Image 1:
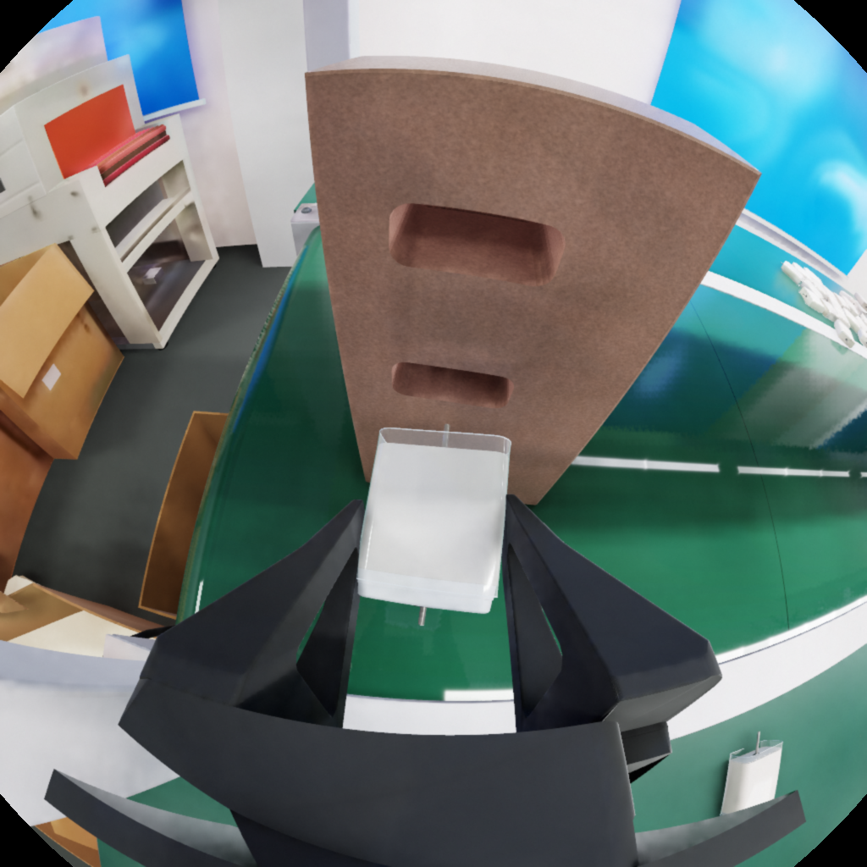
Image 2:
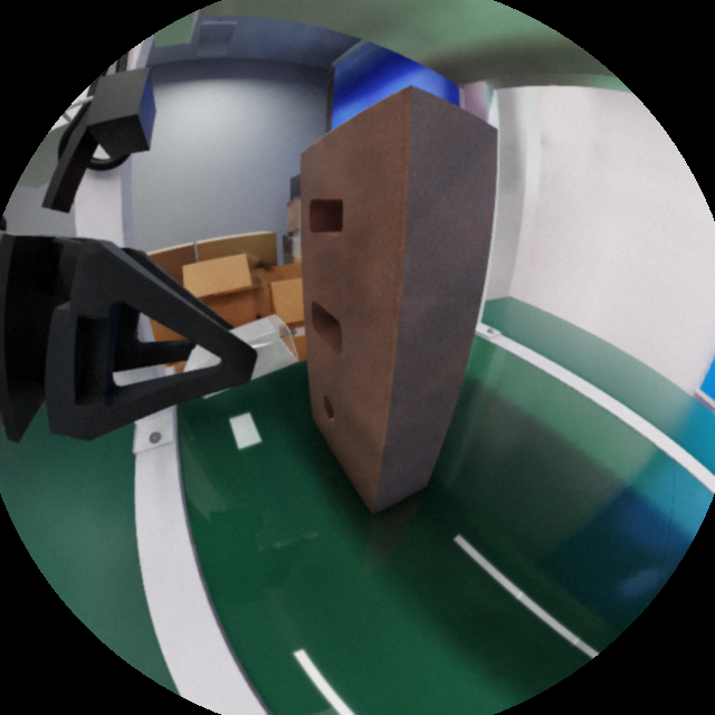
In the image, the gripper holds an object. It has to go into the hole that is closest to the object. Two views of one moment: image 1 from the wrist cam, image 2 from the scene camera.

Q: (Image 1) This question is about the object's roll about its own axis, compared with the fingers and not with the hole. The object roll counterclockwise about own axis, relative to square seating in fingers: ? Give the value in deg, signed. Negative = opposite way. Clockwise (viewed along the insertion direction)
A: 7
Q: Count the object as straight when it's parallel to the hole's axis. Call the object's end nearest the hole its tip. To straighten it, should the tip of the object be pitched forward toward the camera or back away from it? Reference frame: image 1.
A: The tip should be pitched back away from the camera.
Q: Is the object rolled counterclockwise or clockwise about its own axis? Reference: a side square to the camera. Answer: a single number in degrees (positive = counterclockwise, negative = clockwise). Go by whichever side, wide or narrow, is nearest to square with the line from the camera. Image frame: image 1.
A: 8
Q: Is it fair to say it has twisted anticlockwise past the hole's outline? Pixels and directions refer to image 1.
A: Yes
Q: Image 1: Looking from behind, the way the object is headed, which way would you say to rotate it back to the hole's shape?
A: Clockwise.
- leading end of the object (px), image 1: [447, 424]
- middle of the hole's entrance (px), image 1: [451, 386]
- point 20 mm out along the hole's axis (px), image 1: [445, 434]
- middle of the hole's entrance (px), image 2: [325, 325]
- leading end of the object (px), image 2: [296, 331]
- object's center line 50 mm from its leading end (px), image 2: [205, 366]
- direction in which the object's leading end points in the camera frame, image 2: [0.87, -0.35, 0.34]
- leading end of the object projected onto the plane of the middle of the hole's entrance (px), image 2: [325, 325]
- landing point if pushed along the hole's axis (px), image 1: [452, 386]
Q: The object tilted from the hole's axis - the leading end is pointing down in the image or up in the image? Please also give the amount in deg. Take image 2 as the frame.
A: up, 8 degrees
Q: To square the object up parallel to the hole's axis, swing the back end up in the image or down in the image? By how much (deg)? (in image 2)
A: up, 8 degrees
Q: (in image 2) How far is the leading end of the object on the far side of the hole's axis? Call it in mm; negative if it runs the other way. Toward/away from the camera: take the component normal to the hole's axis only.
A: -0.2
